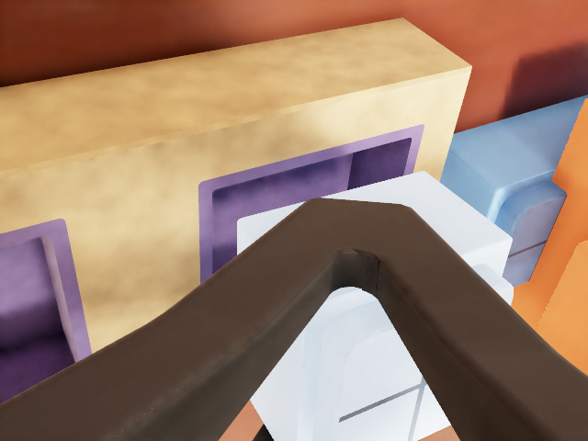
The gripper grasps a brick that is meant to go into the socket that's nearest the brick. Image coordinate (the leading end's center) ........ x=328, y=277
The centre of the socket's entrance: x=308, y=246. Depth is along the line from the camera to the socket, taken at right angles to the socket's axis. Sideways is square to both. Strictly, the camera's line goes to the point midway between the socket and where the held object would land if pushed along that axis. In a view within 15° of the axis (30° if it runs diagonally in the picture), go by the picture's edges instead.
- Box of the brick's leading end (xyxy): [236, 169, 425, 380]
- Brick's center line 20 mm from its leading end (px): x=404, y=364
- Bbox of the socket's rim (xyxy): [212, 136, 412, 347]
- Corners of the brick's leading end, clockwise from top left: x=236, y=218, x=425, y=169, x=397, y=321, x=237, y=380
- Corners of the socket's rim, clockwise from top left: x=212, y=190, x=412, y=136, x=377, y=285, x=212, y=347
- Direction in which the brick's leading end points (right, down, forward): [-0.47, -0.52, 0.71]
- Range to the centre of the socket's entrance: 11.0 cm
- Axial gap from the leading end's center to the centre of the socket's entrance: 8.6 mm
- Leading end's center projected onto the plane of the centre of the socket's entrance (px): x=302, y=243

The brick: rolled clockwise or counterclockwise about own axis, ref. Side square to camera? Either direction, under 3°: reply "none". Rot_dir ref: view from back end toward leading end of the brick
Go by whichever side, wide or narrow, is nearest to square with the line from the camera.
Clockwise

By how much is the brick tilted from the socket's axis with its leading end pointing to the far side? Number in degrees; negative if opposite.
6

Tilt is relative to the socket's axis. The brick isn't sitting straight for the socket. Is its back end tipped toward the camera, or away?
Toward

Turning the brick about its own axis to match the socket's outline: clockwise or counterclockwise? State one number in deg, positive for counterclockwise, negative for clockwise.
1

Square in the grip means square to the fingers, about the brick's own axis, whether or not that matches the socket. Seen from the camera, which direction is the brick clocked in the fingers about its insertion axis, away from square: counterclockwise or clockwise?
clockwise

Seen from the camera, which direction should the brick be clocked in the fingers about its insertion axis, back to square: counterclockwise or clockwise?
counterclockwise

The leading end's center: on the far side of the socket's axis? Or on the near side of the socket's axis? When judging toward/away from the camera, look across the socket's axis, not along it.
Near side

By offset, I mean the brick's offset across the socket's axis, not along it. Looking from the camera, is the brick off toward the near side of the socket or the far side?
Near side
